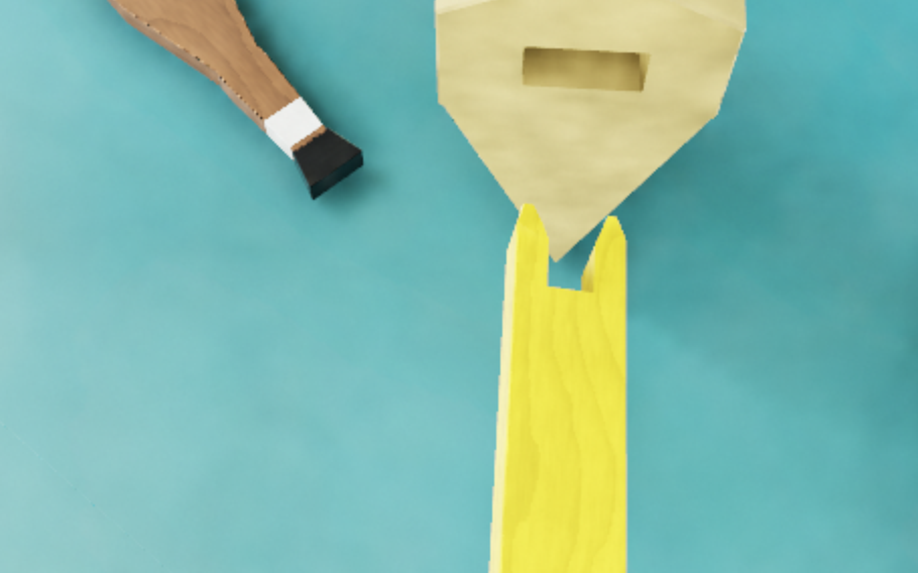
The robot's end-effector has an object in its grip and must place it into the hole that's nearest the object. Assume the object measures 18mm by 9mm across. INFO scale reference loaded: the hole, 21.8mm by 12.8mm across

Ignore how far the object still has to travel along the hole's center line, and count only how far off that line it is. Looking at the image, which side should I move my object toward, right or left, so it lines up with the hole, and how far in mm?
Right, 2.7 mm
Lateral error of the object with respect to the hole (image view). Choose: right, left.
Left
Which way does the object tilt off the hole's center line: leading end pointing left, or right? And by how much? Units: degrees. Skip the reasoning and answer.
0°
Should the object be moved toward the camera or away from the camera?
away from the camera
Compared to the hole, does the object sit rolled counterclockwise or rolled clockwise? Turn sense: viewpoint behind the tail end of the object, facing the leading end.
clockwise
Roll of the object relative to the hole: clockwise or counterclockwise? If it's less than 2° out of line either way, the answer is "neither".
clockwise
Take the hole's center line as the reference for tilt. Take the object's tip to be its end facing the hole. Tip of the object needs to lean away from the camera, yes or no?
No
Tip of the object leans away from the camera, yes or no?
Yes
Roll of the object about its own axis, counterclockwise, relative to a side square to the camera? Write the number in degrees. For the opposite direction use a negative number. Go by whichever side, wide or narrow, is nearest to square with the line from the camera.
-12
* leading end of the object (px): (566, 220)
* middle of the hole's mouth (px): (584, 69)
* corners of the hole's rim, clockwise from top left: (523, 46), (651, 53), (642, 91), (520, 85)
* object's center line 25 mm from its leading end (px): (563, 350)
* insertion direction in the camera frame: [0.00, -0.92, 0.38]
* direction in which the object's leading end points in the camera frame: [0.00, -0.84, 0.55]
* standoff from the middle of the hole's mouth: 30.3 mm
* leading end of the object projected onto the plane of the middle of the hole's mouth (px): (569, 62)
